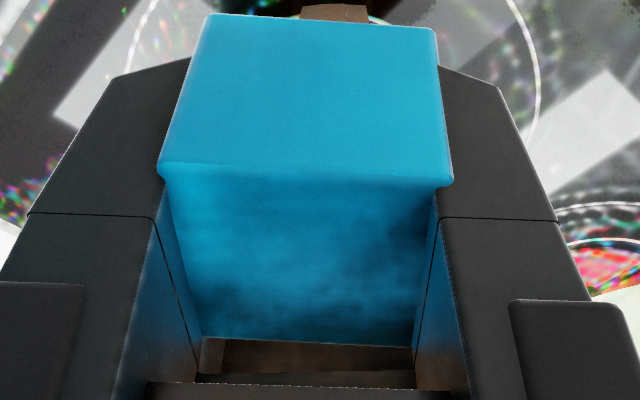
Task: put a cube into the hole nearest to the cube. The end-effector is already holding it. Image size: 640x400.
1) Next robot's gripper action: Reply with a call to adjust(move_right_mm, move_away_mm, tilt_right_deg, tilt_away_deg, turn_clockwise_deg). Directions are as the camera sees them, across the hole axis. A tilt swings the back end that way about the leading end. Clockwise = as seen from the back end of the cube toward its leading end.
adjust(2.2, -0.6, -6, 1, -1)
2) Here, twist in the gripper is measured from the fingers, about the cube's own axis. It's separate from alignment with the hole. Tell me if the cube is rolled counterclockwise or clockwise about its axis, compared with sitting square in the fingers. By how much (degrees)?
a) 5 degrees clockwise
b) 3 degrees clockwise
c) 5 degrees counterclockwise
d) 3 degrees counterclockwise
b
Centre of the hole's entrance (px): (322, 275)
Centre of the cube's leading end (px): (305, 256)
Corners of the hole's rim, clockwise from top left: (226, 197), (425, 196), (445, 375), (193, 372)
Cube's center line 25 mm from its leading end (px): (316, 118)
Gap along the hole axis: 4 mm
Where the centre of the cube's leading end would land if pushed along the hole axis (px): (307, 273)
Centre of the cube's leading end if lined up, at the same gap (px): (321, 258)
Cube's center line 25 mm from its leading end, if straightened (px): (294, 115)
